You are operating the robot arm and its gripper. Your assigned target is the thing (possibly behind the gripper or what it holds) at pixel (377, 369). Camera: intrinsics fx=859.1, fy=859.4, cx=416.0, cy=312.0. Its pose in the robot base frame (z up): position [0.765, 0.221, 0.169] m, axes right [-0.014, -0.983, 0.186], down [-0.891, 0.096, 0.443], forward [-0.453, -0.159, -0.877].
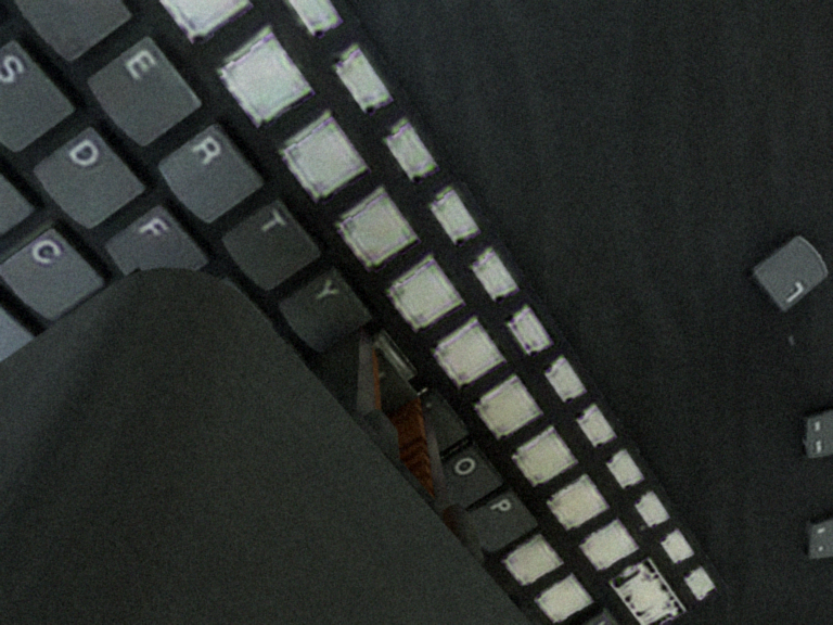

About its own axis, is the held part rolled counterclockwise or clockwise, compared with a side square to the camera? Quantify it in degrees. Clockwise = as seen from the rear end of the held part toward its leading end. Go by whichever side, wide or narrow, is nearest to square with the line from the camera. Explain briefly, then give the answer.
Across its leading end, its midline runs from (343, 405) to (399, 371)
Square to the camera, that would run from (336, 390) to (405, 387)
So it's rolled about 33° counterclockwise
=> Counterclockwise, 33°
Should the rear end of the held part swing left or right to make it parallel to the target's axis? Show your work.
Leading end at (371, 388)
10 mm back along its center line: (372, 414)
If it were straight, that would be at (377, 413)
The difference has a component of 5.5 px left
At about 4.72 px/mm, that's 5.5 / 4.72 = 1.2 mm
Its rear end leans asin(1.2 / 10) = 7° that way, so its leading end points right
=> Right
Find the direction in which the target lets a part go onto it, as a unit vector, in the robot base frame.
[0.00, 0.00, -1.00]
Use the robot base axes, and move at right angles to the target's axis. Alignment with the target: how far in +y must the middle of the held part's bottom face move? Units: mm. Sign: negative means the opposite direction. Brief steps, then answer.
Move right ≈ 2.4 mm, along [0.19, -0.98, 0.00]
Move away from the camera ≈ -2.9 mm, along [-0.98, -0.19, 0.00]
y: 2.4 × -0.98 + -2.9 × -0.19 = -1.8 mm
=> -1.8
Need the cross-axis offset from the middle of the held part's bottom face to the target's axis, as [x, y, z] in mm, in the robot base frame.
[3.3, -1.8, 0.0]
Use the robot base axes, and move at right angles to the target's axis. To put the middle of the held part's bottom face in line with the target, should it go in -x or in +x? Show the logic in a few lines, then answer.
Move right ≈ 2.4 mm, along [0.19, -0.98, 0.00]
Move away from the camera ≈ -2.9 mm, along [-0.98, -0.19, 0.00]
x: 2.4 × 0.19 + -2.9 × -0.98 = 3.3 mm
=> +x
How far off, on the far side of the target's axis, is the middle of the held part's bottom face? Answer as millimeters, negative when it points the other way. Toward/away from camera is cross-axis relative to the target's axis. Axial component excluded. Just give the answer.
+2.9
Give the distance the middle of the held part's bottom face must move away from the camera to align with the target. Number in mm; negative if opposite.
-2.9
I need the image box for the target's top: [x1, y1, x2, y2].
[334, 331, 418, 405]
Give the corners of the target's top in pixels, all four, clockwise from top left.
(334, 364), (384, 331), (418, 373), (370, 405)
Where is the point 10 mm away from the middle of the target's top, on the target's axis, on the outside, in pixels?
(383, 392)
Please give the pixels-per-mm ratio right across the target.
4.5
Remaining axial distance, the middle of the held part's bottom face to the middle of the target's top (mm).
2.6 mm
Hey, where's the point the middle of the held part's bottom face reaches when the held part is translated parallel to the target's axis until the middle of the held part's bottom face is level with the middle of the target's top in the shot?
(369, 382)
